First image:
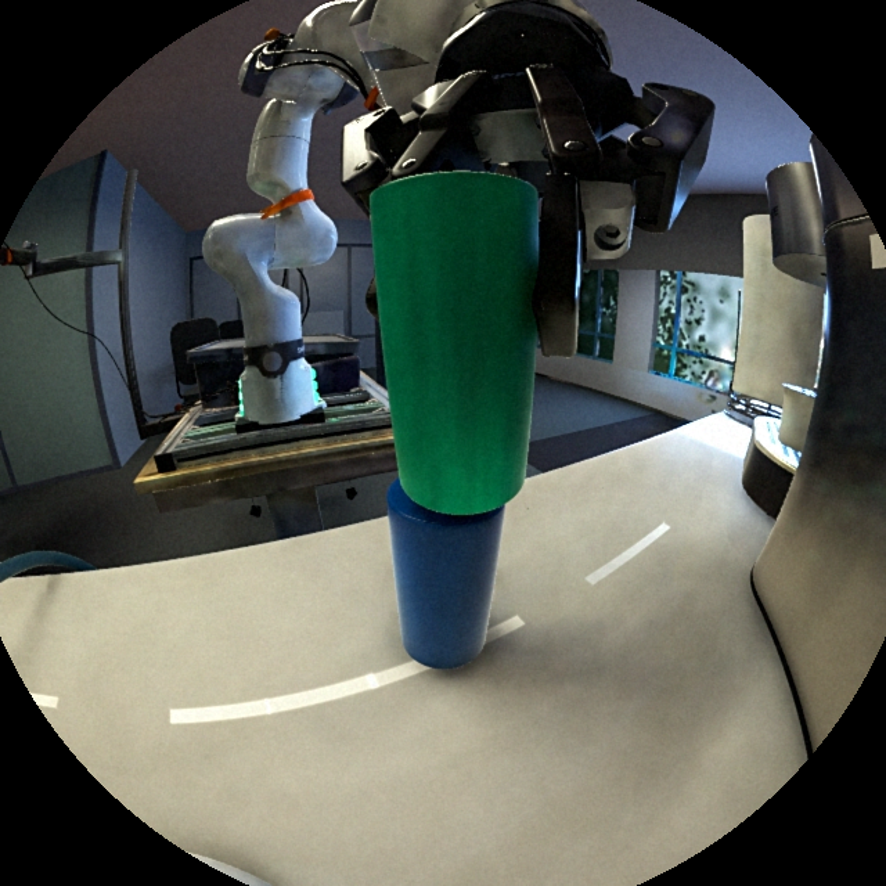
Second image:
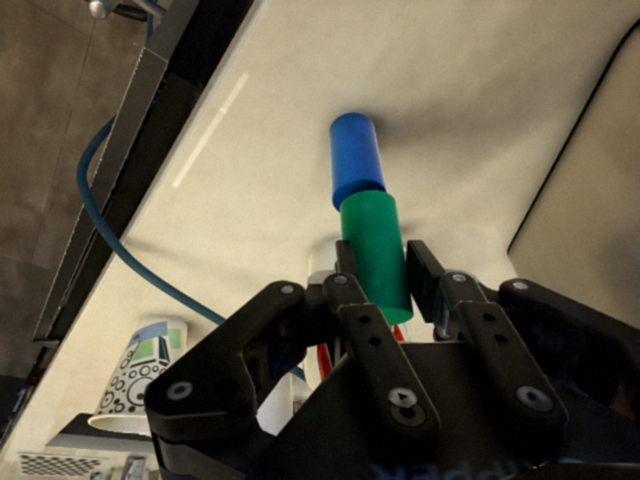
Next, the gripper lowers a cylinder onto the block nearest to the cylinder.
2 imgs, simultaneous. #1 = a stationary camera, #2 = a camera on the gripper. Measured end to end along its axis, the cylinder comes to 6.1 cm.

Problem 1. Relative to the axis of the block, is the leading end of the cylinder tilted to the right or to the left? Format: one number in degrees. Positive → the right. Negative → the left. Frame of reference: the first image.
+2.9
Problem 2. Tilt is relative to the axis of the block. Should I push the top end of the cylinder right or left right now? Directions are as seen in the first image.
Right
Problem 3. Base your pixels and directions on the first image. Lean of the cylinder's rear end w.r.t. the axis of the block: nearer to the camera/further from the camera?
nearer
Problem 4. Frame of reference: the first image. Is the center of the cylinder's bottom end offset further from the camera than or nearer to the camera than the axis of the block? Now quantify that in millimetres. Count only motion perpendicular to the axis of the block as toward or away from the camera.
nearer, 0.9 mm
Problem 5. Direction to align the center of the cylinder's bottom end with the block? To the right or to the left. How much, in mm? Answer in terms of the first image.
left, 3.7 mm
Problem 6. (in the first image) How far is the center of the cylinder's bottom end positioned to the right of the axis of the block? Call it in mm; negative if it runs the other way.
+3.7
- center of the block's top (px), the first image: (446, 490)
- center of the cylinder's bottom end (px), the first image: (462, 473)
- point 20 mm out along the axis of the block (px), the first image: (448, 412)
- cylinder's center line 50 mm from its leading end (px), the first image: (455, 245)
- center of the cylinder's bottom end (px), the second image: (367, 206)
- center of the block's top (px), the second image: (359, 199)
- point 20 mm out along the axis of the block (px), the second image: (363, 228)
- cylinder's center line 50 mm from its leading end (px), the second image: (377, 296)
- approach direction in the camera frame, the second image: [-0.02, -0.79, 0.62]
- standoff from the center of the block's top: 5.3 mm
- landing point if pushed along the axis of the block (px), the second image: (366, 199)
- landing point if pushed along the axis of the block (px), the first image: (461, 492)
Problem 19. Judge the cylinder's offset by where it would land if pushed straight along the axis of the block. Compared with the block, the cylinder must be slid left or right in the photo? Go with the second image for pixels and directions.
Left
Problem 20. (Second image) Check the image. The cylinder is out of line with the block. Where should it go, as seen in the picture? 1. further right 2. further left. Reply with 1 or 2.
2
